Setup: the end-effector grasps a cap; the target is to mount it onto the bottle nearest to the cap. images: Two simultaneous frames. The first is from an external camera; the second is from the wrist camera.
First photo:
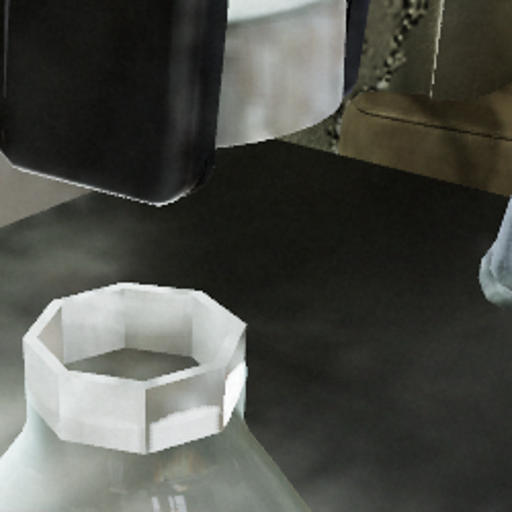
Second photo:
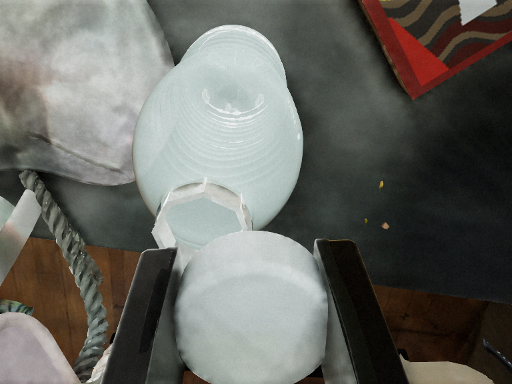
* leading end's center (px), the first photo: [197, 110]
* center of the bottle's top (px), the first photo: [133, 330]
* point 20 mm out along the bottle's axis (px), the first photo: [134, 159]
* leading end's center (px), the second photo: [253, 294]
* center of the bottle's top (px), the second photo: [202, 236]
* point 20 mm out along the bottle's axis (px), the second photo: [192, 290]
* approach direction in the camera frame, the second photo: [-0.01, -0.46, 0.89]
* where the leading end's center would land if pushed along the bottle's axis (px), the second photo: [252, 235]
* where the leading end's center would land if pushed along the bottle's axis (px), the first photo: [191, 288]

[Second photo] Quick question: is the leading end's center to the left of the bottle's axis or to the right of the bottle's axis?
right

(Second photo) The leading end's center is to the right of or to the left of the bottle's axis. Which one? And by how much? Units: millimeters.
12.3 mm right

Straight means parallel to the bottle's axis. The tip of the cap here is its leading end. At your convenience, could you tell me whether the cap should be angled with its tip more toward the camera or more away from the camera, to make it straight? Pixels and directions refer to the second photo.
Toward

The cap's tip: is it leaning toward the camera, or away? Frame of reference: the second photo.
away

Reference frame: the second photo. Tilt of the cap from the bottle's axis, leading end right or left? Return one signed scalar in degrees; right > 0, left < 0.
0

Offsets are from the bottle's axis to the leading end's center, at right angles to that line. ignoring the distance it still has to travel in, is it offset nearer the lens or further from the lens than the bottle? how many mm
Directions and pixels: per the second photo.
nearer the lens, 1.5 mm

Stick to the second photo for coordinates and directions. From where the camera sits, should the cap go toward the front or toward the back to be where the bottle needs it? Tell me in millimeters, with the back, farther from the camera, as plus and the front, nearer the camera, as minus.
+1.5 mm

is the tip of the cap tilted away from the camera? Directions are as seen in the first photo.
no

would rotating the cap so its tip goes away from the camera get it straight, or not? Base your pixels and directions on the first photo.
yes
